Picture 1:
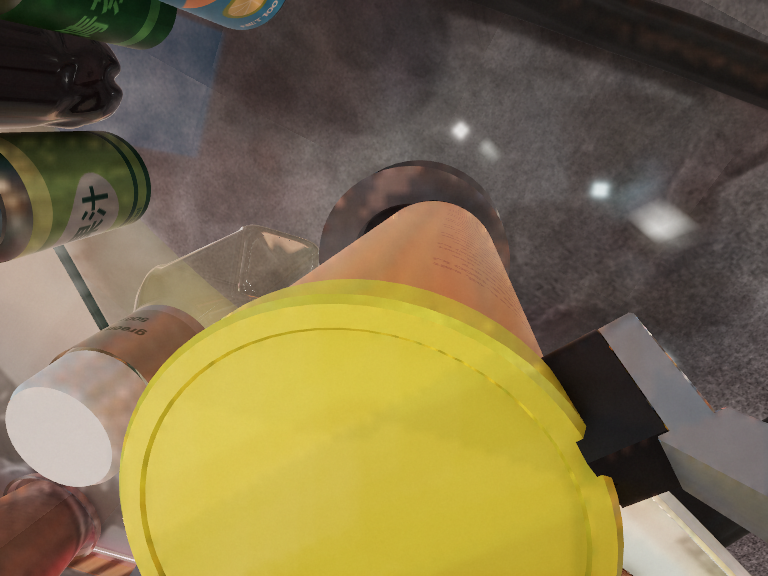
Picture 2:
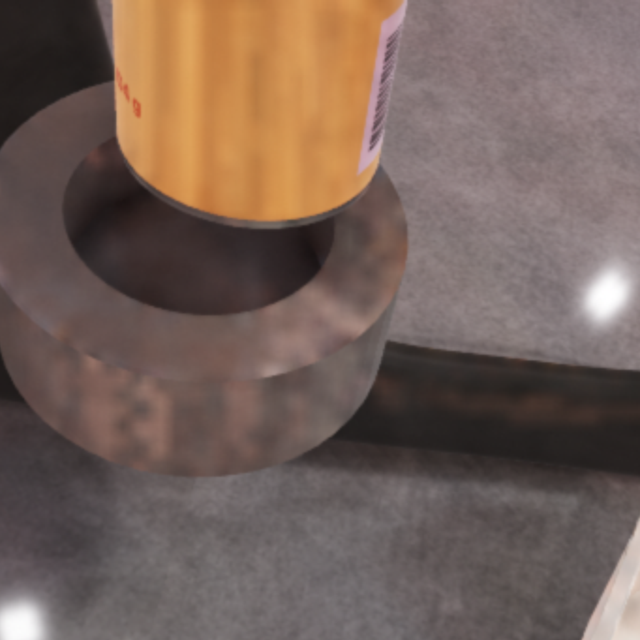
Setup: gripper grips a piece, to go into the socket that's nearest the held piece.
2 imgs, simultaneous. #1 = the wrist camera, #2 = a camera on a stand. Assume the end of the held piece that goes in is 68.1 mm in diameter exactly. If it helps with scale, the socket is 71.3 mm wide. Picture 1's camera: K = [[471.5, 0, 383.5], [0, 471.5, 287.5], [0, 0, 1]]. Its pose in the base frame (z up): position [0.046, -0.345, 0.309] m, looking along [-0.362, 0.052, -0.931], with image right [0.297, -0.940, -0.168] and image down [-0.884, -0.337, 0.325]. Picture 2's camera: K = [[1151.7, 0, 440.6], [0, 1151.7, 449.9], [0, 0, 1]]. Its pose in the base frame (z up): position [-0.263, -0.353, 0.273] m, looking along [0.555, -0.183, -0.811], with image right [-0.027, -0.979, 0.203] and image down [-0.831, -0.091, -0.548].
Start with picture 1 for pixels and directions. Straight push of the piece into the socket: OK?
Not yet. Tilt the piece's back end 5° further from the camera, pivoting on its leading end. Move the piece 11 mm to the left and 10 mm further from the camera. Then push it straight in.
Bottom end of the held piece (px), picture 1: (432, 263)
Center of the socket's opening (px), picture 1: (411, 264)
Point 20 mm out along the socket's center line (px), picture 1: (406, 274)
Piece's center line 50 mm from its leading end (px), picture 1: (426, 285)
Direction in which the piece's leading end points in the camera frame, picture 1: [0.16, -0.24, 0.96]
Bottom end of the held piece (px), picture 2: (250, 143)
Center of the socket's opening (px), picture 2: (202, 212)
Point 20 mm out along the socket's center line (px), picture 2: (204, 155)
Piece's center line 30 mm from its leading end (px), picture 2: (257, 41)
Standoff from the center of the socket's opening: 17 mm
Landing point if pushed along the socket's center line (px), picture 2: (246, 191)
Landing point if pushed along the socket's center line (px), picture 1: (434, 255)
